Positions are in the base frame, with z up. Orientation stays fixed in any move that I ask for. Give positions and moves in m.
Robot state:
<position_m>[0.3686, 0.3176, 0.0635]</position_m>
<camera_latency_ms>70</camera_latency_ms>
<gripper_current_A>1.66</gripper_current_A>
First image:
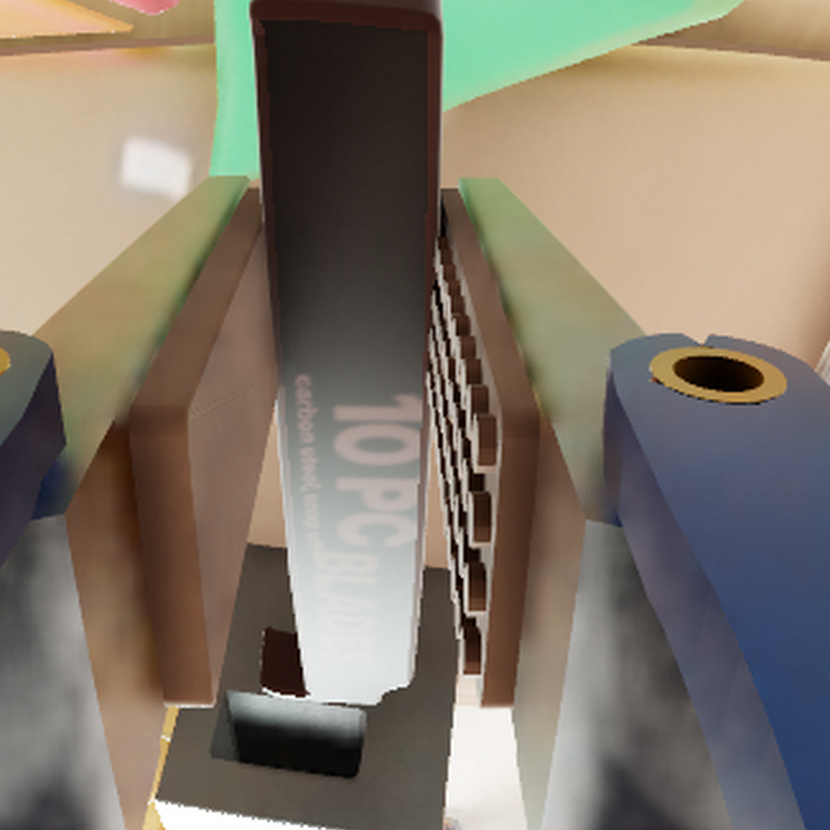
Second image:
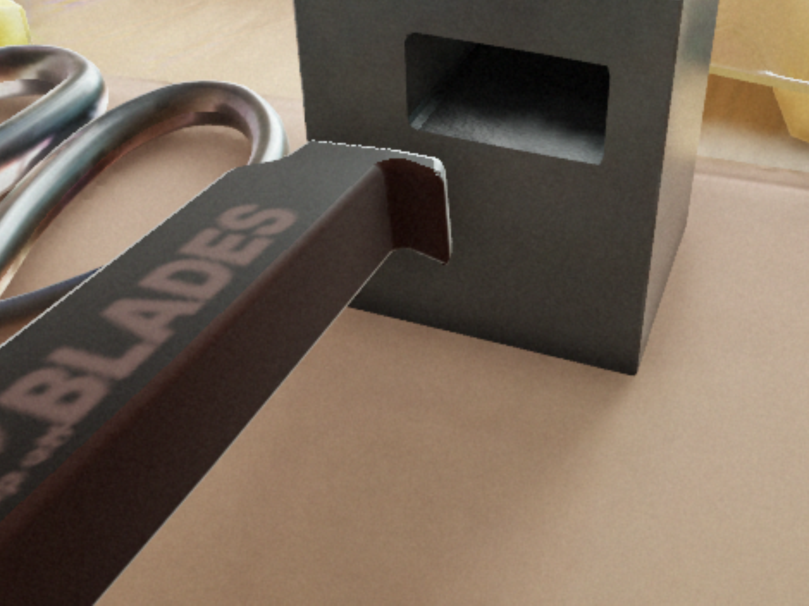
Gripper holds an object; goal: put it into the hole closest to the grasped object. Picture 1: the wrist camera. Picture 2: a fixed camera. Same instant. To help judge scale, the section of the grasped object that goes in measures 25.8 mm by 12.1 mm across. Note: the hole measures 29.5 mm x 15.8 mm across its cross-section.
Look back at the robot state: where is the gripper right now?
[0.3686, 0.3176, 0.0635]
